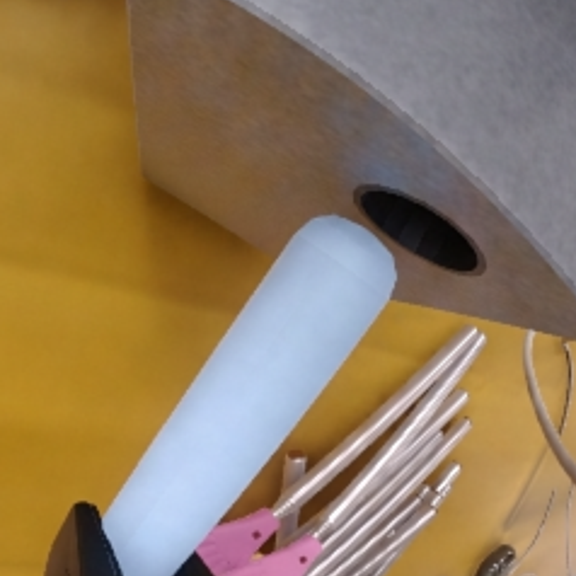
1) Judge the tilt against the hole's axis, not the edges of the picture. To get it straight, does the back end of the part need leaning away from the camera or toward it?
Toward the camera

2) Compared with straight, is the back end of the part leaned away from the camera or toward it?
Away from the camera

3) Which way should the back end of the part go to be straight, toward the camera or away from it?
Toward the camera, by 8.7°.

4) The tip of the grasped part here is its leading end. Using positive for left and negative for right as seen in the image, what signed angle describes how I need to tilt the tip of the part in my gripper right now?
4.5°

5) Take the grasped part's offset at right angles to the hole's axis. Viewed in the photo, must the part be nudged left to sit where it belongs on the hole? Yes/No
No

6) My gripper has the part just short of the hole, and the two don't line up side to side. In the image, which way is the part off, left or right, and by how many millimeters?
Left, 5.4 mm
